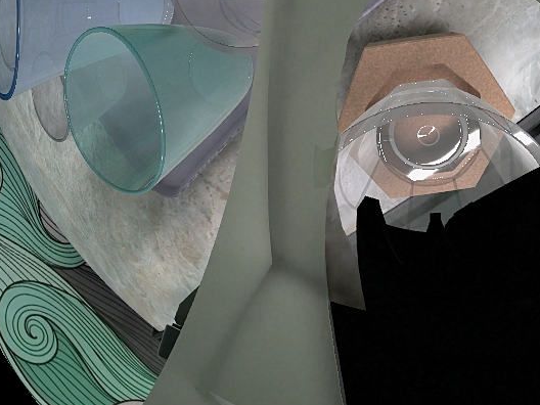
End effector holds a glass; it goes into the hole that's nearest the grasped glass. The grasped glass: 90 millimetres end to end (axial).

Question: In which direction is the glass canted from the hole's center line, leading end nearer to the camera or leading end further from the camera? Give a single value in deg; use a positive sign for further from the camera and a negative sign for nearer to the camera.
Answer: +2

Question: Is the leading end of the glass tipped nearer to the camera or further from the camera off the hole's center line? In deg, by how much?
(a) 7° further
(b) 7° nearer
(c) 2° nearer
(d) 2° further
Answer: d

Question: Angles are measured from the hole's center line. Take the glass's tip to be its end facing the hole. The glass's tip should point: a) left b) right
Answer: a

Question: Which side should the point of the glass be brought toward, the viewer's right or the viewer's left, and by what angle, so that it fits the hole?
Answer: The viewer's left, 4°

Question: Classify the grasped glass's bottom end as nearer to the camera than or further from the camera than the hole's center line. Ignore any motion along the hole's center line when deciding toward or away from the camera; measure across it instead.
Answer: Further

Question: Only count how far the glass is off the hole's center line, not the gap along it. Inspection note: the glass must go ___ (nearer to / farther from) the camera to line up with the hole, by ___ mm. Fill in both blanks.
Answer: Nearer to, 3.7 mm
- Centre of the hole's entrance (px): x=425, y=123
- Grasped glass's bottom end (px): x=428, y=133
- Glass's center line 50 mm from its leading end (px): x=431, y=174
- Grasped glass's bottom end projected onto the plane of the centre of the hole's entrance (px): x=427, y=129
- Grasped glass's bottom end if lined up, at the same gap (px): x=426, y=127
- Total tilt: 5°
